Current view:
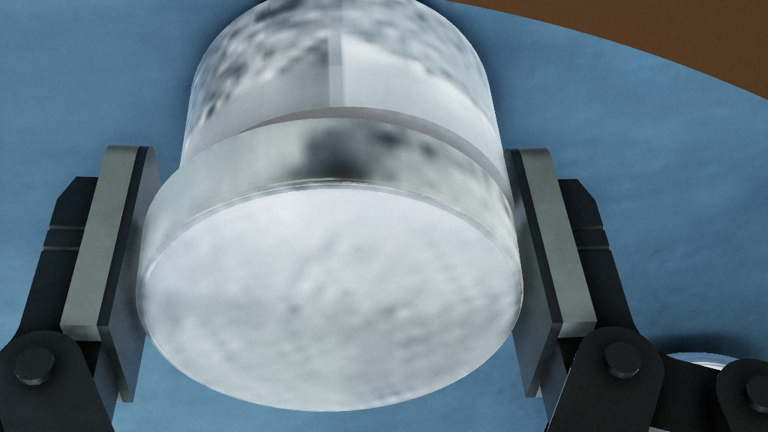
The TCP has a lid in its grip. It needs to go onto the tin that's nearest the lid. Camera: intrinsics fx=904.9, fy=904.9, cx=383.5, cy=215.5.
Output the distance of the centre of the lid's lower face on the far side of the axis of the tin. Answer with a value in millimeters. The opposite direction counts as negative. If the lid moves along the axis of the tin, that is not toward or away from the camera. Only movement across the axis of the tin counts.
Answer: -0.5
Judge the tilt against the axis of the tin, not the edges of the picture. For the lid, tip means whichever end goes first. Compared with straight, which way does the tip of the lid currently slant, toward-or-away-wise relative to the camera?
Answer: Toward the camera
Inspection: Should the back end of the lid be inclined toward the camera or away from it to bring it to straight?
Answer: The back end should be inclined 2.6° toward the camera.
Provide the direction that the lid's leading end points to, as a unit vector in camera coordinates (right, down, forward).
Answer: [-0.05, -0.74, 0.67]
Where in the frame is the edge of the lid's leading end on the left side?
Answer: x=144, y=260
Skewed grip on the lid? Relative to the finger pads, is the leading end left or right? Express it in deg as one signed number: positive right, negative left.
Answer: -0.2
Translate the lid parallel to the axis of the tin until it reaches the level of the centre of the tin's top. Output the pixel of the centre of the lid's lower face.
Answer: x=331, y=240
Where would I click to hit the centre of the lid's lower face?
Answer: x=331, y=255
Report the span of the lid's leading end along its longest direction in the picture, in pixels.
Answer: 374 px
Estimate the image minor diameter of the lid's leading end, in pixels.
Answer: 240 px
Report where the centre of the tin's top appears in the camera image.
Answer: x=345, y=242
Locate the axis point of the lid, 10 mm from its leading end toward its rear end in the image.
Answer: x=332, y=304
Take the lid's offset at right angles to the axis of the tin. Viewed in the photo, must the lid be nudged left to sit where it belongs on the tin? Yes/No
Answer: No
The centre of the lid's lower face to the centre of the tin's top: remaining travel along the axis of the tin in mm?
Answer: 3.6 mm
